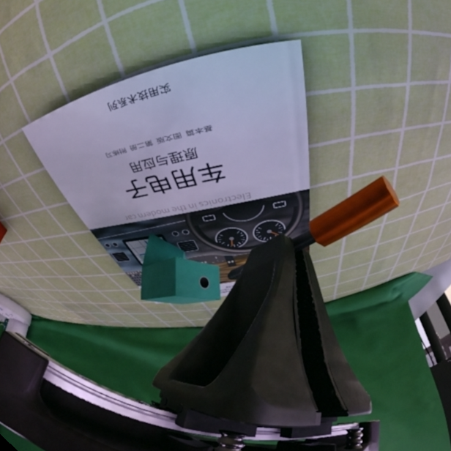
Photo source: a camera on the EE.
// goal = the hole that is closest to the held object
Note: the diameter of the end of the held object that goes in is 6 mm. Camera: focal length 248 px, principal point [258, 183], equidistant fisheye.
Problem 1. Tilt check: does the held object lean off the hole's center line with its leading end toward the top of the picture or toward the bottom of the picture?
down

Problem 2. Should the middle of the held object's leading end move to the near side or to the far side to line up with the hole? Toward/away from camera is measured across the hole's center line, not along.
far side

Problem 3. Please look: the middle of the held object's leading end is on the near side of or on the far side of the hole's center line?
near side

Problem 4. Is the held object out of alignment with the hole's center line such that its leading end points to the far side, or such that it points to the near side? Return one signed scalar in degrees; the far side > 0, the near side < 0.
7.5
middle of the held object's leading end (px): [230, 276]
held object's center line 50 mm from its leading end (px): [300, 242]
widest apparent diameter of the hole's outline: 11 px
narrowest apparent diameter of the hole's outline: 8 px
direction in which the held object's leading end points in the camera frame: [-0.66, 0.52, 0.54]
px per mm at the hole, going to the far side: 1.2
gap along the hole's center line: 26 mm
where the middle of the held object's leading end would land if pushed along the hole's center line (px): [200, 282]
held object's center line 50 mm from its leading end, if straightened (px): [311, 254]
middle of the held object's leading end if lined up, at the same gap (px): [234, 276]
